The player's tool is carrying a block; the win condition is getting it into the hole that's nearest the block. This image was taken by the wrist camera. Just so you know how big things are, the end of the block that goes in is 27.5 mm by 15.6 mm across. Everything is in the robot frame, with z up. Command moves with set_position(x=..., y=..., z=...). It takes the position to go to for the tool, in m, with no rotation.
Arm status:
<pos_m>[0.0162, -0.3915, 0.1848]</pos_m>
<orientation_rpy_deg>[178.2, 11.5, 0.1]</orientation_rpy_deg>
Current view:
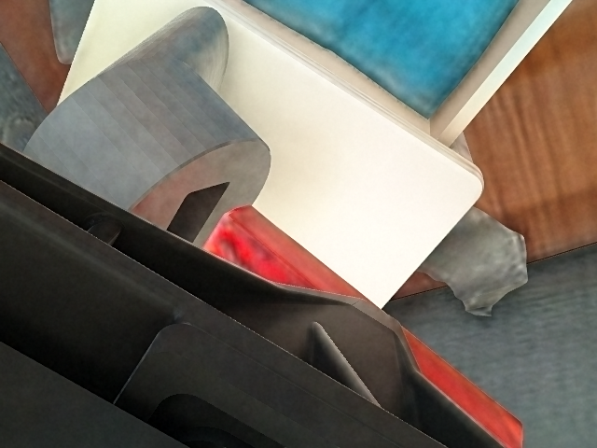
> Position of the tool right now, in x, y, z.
[0.0162, -0.3915, 0.1848]
